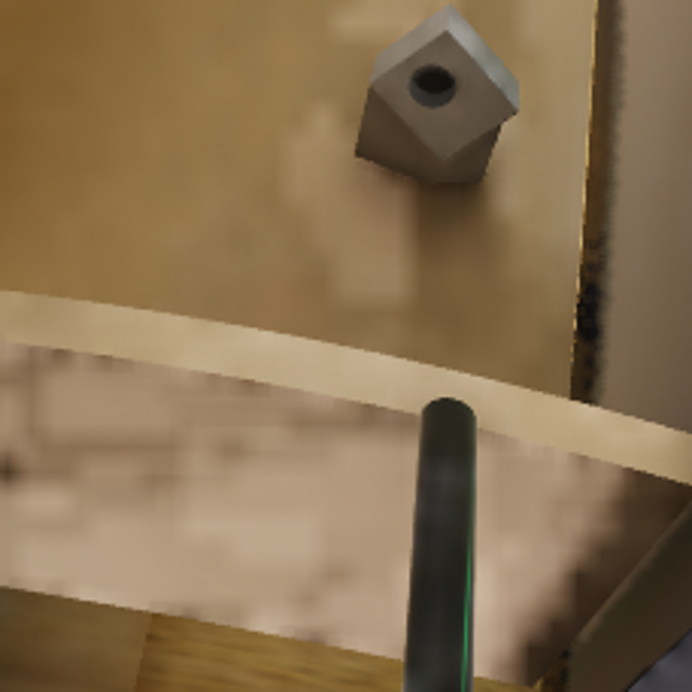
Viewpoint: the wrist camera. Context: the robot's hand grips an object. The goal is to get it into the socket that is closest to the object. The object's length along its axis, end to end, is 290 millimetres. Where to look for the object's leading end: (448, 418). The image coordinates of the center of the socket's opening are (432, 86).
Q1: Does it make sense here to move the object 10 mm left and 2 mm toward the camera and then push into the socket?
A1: Yes. It's already straight, so go ahead.
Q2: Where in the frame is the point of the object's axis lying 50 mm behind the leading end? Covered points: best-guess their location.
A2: (437, 627)
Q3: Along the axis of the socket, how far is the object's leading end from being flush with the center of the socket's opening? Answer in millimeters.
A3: Unclear from this far: about 148 to 184 mm. A closer look would help.
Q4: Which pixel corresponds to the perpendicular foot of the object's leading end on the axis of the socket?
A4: (391, 404)
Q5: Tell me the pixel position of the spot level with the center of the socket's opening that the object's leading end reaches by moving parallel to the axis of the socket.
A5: (466, 96)
